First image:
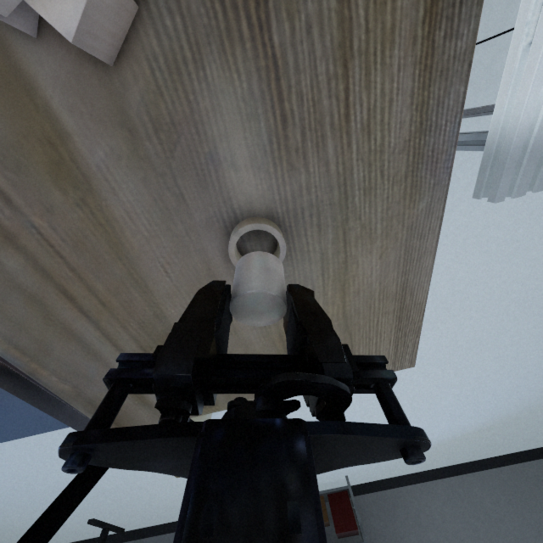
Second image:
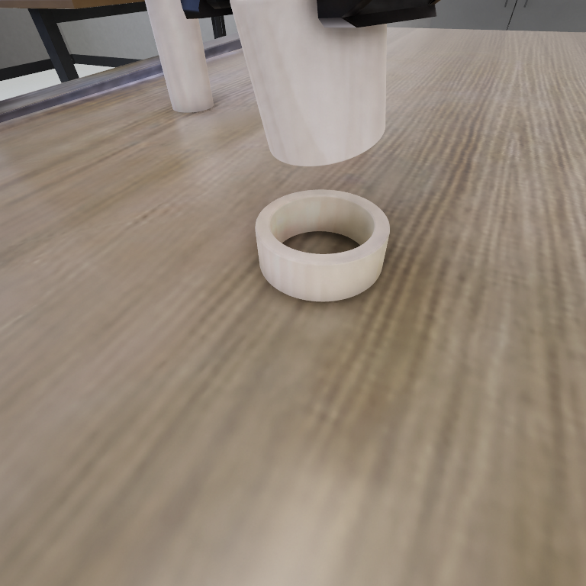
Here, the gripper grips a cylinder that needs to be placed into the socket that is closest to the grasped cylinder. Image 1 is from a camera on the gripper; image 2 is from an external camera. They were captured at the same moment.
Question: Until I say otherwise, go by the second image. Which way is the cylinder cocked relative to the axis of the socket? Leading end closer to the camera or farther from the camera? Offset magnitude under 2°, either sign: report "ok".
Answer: farther

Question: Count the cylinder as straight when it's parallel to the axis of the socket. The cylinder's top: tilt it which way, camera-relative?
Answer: Away from the camera.

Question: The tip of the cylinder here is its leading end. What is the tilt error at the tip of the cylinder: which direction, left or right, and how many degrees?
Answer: Right, 10°

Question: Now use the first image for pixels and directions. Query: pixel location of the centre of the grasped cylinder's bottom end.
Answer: (259, 270)

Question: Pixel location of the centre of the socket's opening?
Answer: (257, 251)

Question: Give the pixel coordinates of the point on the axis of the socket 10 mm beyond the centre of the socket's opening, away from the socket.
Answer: (258, 258)

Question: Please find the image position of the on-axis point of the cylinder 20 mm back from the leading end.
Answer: (259, 295)

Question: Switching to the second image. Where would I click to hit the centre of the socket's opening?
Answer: (321, 220)

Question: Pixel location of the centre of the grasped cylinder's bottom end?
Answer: (325, 134)

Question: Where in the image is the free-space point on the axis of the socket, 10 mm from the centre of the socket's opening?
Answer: (323, 190)

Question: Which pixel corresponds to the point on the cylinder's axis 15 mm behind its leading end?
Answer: (316, 65)

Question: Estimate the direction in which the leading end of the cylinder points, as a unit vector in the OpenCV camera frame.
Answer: [0.20, 0.61, 0.76]

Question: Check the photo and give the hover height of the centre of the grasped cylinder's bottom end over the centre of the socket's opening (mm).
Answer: 25.3

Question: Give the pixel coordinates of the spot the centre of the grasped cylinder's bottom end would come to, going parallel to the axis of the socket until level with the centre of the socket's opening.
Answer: (321, 221)

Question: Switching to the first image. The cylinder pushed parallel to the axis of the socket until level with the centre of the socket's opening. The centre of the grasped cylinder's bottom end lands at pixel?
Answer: (258, 252)

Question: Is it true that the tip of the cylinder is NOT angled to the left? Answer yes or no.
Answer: yes

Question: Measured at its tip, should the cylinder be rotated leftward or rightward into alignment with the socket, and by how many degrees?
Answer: Leftward, 4°
